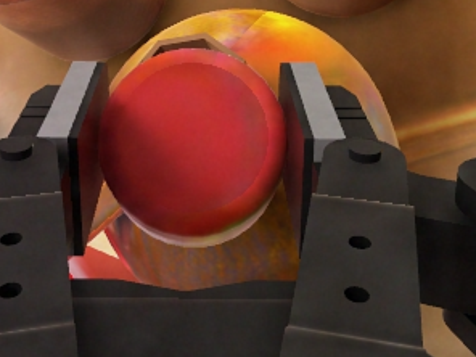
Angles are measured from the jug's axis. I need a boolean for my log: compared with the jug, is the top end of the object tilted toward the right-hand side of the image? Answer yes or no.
yes

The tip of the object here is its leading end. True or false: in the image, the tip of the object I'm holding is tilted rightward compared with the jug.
False

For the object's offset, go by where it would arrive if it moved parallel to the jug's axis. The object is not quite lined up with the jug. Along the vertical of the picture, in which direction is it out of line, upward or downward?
Downward

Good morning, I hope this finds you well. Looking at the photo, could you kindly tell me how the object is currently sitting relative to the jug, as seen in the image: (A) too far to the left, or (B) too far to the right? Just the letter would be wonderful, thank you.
B

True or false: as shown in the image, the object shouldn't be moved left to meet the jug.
False
